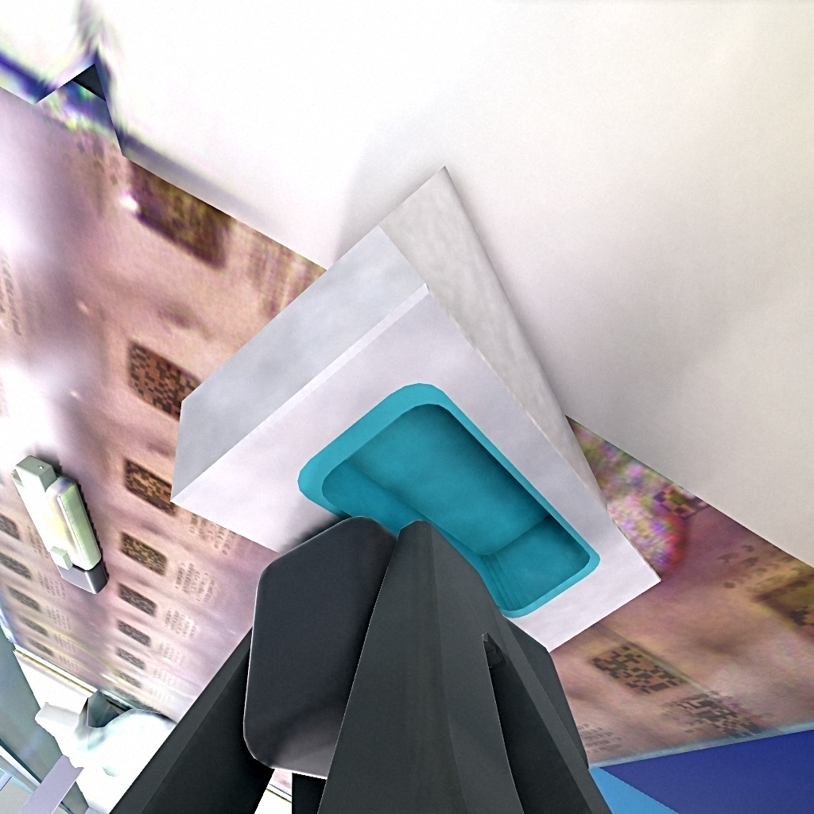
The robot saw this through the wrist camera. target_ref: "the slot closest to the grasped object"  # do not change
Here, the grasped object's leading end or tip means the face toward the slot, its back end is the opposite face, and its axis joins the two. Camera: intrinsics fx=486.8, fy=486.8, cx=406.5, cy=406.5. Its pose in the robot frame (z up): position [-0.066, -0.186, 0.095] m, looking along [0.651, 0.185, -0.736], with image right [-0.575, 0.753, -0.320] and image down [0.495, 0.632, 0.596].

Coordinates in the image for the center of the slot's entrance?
[482, 532]

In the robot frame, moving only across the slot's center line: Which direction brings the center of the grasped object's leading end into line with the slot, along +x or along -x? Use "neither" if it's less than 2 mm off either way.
-x

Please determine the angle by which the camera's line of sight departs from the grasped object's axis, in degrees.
63 degrees

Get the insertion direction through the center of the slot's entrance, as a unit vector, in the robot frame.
[0.37, -0.44, -0.82]

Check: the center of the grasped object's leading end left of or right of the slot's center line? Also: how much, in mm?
left, 12.6 mm

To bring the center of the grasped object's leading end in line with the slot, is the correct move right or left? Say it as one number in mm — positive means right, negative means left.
12.6

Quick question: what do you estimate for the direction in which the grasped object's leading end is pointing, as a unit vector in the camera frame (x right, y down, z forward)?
[-0.14, -0.63, 0.76]

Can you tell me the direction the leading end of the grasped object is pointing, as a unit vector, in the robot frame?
[0.26, -0.37, -0.89]

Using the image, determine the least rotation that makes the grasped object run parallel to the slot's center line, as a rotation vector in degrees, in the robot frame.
[-5, -7, 1]

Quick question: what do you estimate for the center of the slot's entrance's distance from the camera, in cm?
8.0 cm

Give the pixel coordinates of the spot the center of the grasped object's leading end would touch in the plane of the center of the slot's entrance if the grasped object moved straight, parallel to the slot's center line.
[418, 582]

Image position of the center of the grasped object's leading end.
[427, 608]

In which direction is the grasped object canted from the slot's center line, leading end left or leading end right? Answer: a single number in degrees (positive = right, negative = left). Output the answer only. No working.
9

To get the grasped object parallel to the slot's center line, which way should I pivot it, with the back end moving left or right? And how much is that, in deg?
right, 9 degrees

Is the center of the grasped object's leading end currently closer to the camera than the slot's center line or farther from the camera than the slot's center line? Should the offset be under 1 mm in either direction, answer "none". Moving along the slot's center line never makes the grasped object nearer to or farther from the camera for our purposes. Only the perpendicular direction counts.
farther

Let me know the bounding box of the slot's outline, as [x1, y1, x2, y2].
[307, 391, 596, 615]

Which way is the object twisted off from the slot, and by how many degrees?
Clockwise, 2°

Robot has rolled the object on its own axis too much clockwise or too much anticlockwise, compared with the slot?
clockwise

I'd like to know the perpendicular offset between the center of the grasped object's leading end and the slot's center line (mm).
13.9 mm
